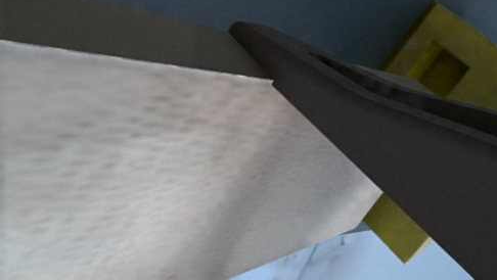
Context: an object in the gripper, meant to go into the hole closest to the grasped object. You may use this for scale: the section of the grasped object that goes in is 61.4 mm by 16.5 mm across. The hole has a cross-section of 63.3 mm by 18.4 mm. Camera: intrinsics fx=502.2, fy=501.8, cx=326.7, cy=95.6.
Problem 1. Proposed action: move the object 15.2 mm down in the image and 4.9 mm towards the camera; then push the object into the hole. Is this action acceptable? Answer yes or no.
No. That move goes the wrong way. Roll the object 2° clockwise, as seen from its tail end. Shift the object 15.2 mm up in the image and 4.9 mm towards the camera. Then push it straight in.

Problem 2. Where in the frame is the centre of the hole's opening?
(401, 115)

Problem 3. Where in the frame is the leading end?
(385, 155)

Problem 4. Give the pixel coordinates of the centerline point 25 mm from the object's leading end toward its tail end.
(358, 158)

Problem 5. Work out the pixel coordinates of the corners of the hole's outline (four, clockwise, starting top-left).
(433, 39), (470, 67), (370, 189), (340, 159)

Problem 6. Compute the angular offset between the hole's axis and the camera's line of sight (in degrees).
20

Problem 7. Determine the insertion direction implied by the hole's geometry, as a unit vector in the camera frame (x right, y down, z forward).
[0.47, 0.05, 0.88]

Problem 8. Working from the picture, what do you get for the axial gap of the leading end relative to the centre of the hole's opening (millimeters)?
7.3

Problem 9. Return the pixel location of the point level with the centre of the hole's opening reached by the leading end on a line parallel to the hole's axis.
(392, 154)

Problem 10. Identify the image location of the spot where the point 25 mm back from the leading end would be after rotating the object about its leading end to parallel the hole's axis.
(358, 159)
